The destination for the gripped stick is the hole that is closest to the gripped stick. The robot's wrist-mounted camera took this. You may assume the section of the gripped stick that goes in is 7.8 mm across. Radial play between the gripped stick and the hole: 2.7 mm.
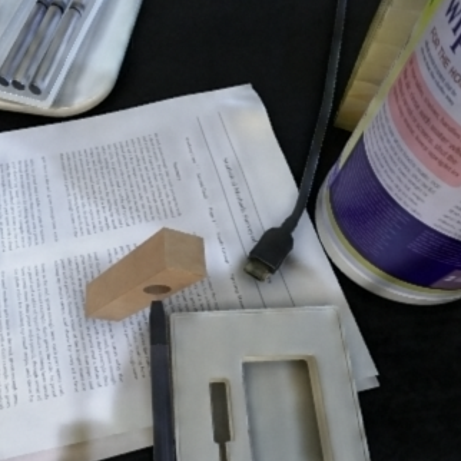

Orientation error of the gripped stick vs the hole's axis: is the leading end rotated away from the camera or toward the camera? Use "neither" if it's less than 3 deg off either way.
neither
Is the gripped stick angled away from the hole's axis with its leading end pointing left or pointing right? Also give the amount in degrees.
Left, 1 deg
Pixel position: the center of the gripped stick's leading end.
(156, 299)
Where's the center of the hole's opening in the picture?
(157, 289)
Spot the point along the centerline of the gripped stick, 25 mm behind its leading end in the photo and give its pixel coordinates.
(159, 354)
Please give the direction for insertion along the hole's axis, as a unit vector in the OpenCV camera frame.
[-0.03, -0.93, 0.37]
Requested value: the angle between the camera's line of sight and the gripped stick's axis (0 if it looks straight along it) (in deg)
72 deg
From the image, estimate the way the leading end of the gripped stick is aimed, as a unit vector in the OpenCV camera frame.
[-0.04, -0.93, 0.37]
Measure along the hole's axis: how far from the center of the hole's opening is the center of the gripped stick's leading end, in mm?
5.5 mm
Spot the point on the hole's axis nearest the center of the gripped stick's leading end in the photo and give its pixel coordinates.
(157, 301)
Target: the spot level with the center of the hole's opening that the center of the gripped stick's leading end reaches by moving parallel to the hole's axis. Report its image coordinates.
(156, 288)
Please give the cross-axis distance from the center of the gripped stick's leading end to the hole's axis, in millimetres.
2.1 mm
